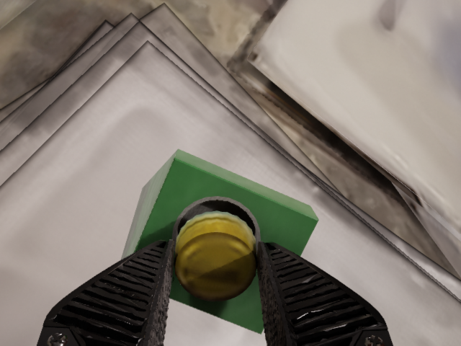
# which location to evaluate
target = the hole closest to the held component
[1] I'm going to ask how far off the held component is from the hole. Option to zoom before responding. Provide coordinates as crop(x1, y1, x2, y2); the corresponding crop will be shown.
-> crop(120, 150, 290, 320)
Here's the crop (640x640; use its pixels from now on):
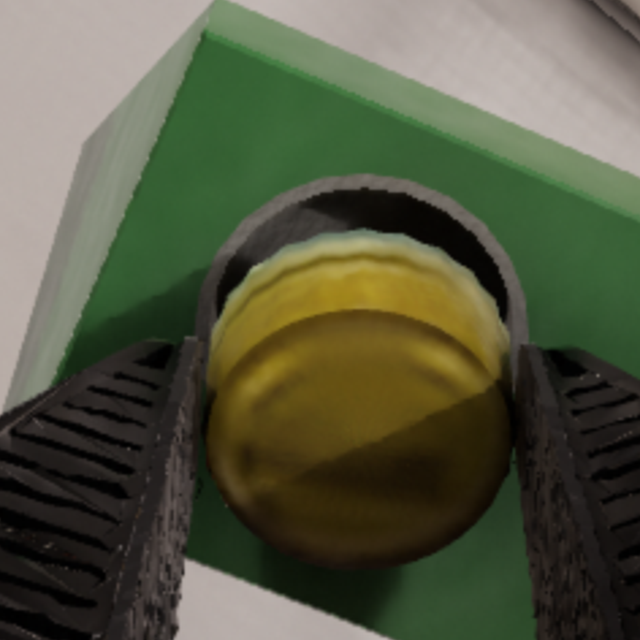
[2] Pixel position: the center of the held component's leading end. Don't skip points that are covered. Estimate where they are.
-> (360, 365)
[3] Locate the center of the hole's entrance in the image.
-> (361, 334)
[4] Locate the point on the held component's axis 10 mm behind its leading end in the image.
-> (359, 422)
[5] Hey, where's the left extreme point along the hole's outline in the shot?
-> (208, 334)
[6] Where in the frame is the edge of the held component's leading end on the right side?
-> (511, 365)
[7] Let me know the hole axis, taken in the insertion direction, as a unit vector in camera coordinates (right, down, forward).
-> [-0.02, -0.22, 0.97]
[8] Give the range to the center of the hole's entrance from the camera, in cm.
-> 18.6 cm
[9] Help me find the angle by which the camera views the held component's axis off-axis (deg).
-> 30
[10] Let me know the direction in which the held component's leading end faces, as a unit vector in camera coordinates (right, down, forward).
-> [-0.02, -0.37, 0.93]
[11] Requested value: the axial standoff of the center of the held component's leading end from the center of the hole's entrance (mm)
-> 3.4
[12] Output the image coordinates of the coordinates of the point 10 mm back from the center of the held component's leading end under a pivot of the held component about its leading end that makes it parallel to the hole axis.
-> (359, 406)
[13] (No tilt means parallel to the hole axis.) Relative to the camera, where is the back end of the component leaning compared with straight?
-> Away from the camera
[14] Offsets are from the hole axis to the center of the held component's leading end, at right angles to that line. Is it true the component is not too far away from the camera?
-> No
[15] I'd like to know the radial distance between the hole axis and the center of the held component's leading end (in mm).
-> 1.7
